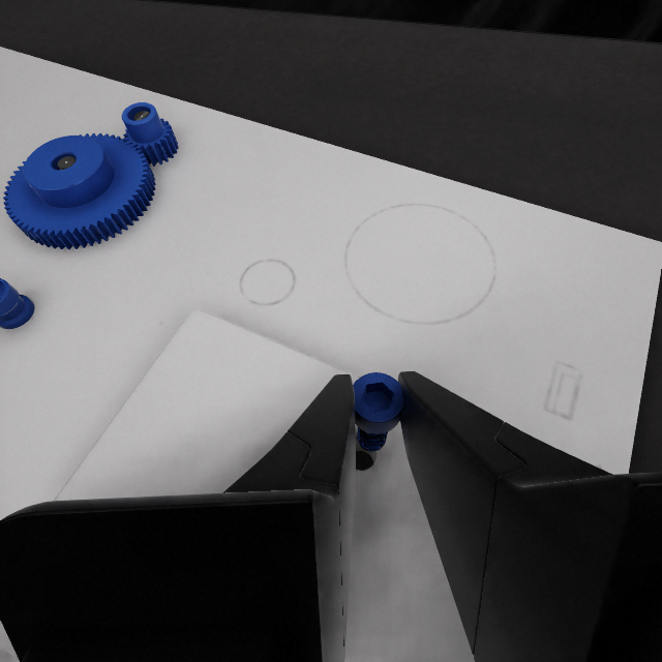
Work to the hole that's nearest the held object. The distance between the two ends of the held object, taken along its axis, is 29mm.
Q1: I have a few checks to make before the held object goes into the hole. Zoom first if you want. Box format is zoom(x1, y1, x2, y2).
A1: zoom(330, 380, 440, 490)
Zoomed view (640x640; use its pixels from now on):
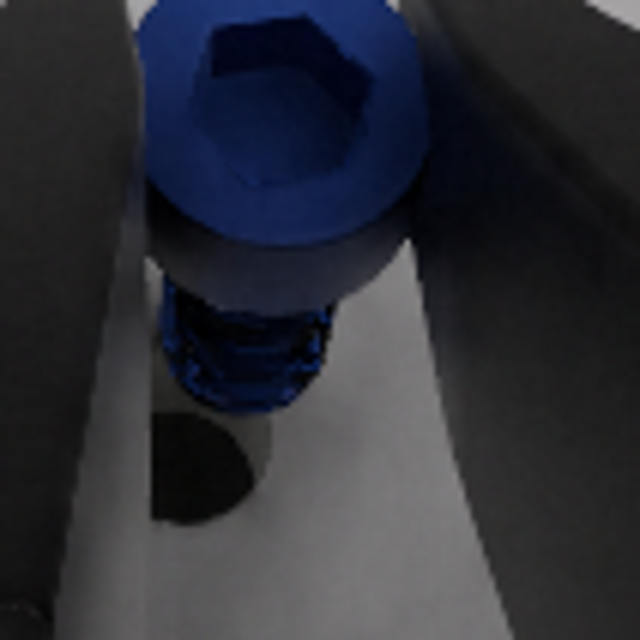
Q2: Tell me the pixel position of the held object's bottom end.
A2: [242, 334]
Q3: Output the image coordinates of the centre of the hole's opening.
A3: [181, 433]
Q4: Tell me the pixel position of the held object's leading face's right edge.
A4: [327, 334]
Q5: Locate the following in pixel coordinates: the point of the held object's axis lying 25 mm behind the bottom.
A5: [272, 129]
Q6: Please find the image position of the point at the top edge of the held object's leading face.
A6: [238, 254]
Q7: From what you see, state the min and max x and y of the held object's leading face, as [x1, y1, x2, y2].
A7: [158, 255, 326, 416]
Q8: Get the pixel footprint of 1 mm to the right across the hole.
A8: 19.7
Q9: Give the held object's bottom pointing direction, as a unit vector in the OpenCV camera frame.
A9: [0.03, 0.55, 0.84]
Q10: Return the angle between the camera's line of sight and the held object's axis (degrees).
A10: 19.8 degrees
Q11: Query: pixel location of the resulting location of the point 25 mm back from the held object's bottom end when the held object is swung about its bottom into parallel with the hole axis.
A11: [269, 172]
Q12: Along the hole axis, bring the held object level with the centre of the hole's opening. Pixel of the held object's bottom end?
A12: [237, 363]
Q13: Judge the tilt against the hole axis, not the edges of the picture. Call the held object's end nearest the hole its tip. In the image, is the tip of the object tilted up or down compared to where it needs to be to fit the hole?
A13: down
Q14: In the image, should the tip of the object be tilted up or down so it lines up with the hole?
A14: up
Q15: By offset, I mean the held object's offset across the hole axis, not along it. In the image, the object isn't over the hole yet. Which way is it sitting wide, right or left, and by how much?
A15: Right, 3 mm
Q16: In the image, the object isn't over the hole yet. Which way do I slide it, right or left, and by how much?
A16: Left, 3 mm
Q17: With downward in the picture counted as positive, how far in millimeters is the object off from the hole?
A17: -4 mm
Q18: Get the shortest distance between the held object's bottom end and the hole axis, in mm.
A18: 5 mm
